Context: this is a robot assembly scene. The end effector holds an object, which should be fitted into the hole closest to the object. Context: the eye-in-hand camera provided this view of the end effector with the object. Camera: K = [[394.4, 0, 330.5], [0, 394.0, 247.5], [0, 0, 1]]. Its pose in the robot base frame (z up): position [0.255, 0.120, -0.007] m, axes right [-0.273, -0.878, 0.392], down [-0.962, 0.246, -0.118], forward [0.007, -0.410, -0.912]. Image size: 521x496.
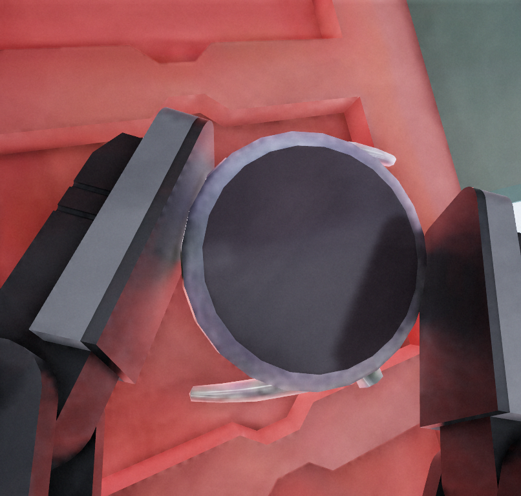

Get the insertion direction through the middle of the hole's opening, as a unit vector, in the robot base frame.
[0.00, 0.00, -1.00]

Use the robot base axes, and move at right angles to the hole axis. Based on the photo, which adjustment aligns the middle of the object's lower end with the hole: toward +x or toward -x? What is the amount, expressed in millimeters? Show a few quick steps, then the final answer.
Move to the right ≈ -10.3 mm, along [-0.30, -0.95, 0.00]
Move toward the bottom of the picture ≈ -0.2 mm, along [-0.95, 0.30, 0.00]
x: -10.3 × -0.3 + -0.2 × -0.95 = 3.3 mm
Answer: +x, 3.3 mm

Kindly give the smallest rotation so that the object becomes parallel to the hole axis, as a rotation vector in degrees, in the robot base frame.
[0, -1, 0]

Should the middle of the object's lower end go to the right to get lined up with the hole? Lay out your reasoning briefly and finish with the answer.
Leading end at (302, 261), hole at (235, 265)
Gap along the axis ≈ 17.5 mm
Pushed straight in, it lands at (278, 268)
Its miss has a component of 43.7 px to the right
Scale that way ≈ 4.23 px/mm
Offset = 43.7 / 4.23 = 10.3 mm
Answer: no

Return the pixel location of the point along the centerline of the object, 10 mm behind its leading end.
(321, 256)

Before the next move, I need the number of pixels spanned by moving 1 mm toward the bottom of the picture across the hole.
4.3

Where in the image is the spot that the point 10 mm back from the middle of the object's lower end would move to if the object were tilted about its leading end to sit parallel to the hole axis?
(321, 256)
